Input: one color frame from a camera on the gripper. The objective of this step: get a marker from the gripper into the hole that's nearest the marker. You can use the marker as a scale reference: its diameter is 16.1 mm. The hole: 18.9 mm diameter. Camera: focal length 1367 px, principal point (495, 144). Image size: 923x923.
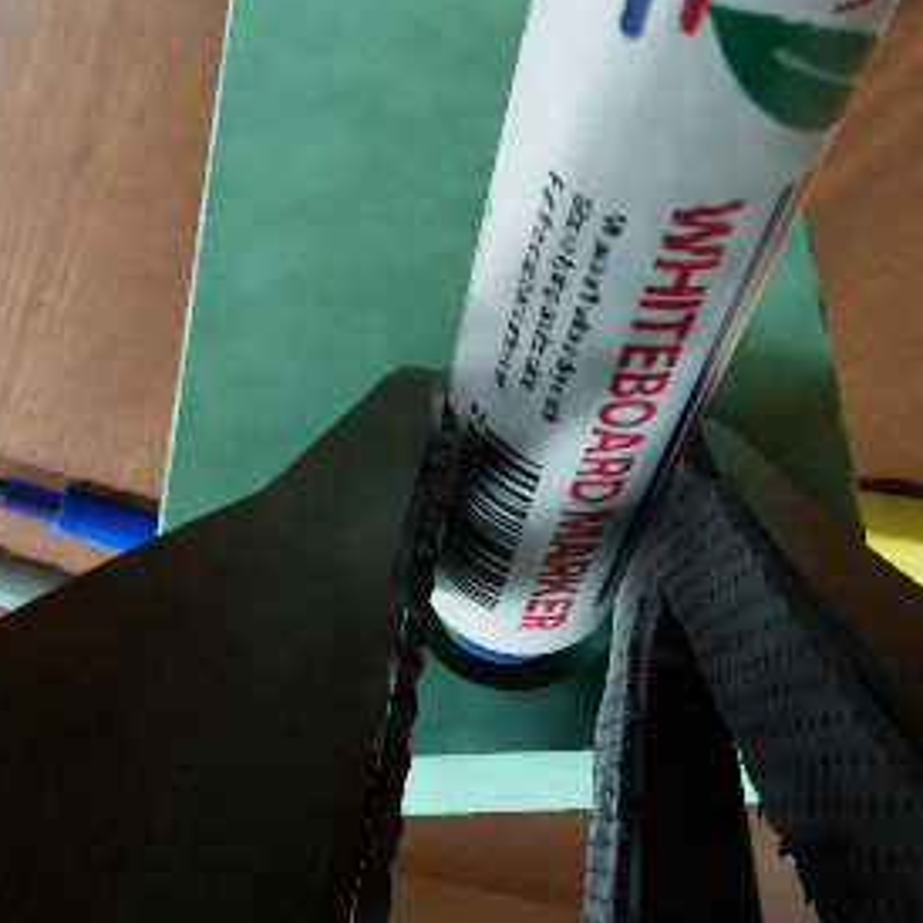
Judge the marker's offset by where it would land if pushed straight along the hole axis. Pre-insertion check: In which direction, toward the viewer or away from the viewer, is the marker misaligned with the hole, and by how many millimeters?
Toward the viewer, 2 mm

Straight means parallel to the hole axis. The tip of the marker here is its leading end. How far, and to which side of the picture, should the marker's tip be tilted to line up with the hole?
13° to the right

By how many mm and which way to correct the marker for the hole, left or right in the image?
1 mm right

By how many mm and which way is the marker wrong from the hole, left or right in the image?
1 mm left

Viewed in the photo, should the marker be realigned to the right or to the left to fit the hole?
Right

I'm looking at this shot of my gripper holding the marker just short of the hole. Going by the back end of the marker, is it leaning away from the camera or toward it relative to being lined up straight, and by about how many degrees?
Away from the camera, 2°

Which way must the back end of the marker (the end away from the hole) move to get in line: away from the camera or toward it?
Toward it

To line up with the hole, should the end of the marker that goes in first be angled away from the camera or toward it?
away
